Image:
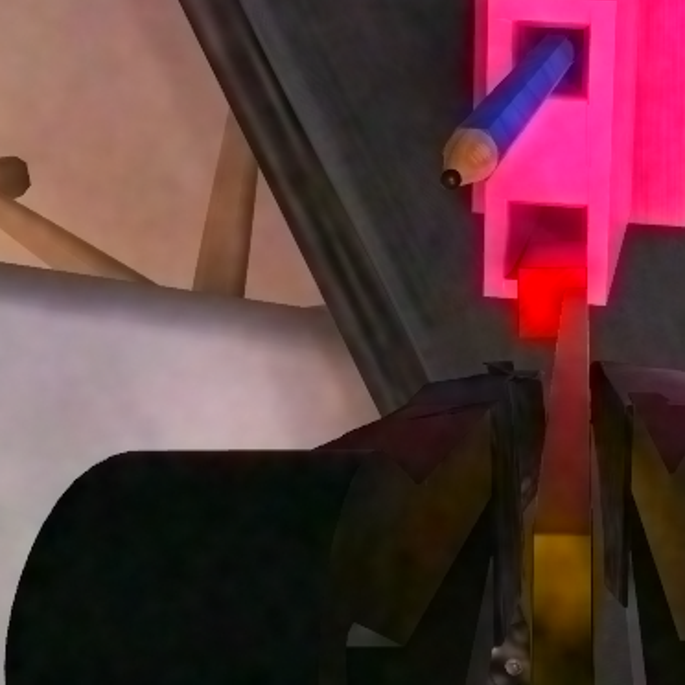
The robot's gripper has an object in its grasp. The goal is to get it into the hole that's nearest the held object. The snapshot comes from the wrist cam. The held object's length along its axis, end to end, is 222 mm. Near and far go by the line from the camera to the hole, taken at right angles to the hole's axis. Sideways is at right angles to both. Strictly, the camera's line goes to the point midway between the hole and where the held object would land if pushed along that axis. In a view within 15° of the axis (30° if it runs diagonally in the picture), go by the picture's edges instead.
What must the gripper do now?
Tilt the object's back end 16° to the far side, pivoting on its leading end. Roll it 3° clockwise, as seen from its back end. Shift the object 6 mm left and 4 mm to the near side. Then slide it straight in.

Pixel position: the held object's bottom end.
(558, 269)

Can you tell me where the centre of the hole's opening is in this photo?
(545, 241)

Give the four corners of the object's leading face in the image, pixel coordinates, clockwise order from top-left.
(530, 241), (586, 241), (587, 298), (530, 298)

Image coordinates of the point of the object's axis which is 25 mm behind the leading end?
(556, 281)

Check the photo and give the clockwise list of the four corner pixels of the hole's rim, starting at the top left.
(506, 200), (586, 205), (584, 283), (505, 277)

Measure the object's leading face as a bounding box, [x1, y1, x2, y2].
[530, 241, 587, 298]

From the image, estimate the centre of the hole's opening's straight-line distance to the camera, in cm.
31.5 cm

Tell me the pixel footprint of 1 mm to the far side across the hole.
3.5

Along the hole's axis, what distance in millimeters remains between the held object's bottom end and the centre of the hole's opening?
6 mm

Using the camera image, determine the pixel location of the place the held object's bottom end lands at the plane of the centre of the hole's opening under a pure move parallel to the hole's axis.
(561, 262)

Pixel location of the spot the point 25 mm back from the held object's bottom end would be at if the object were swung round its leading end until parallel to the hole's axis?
(544, 306)
